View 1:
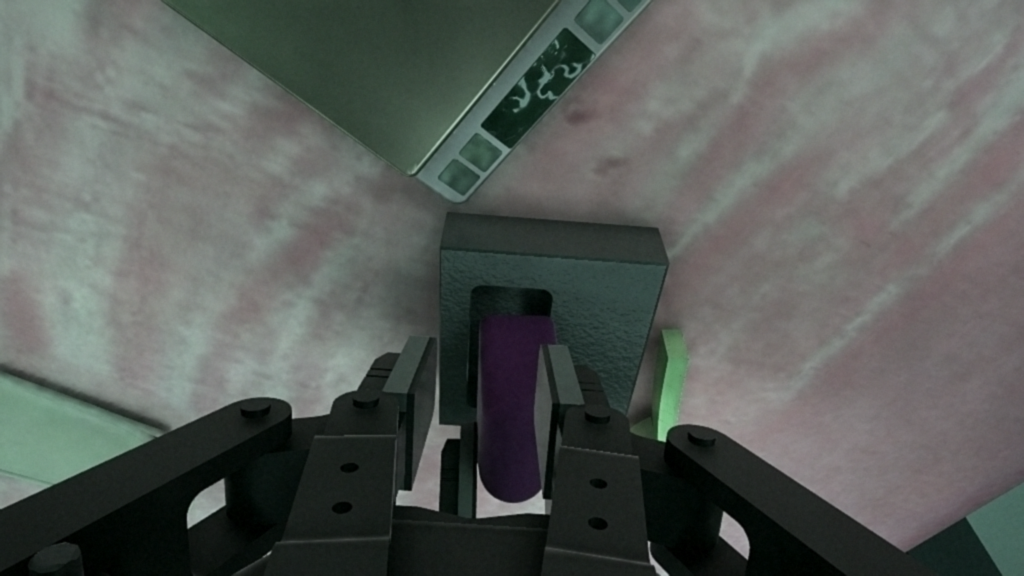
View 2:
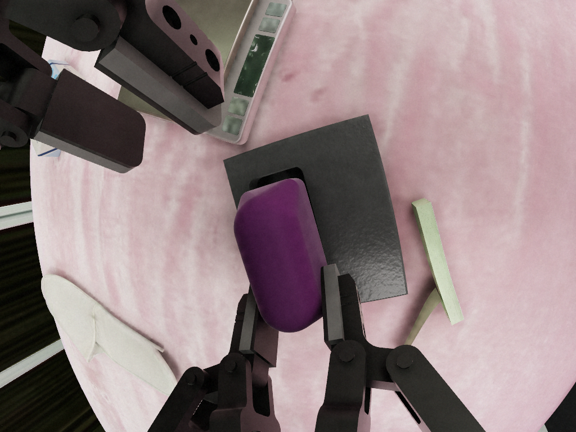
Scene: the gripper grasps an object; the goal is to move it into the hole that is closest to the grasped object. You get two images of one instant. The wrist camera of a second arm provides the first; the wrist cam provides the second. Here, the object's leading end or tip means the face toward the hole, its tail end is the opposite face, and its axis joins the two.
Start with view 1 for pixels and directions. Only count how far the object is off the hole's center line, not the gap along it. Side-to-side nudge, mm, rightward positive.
-3.0 mm
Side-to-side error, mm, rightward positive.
3.0 mm
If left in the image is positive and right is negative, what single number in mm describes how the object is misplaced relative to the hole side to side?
-3.0 mm
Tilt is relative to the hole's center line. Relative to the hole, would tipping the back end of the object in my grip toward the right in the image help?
No
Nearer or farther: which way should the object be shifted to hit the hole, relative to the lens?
Nearer
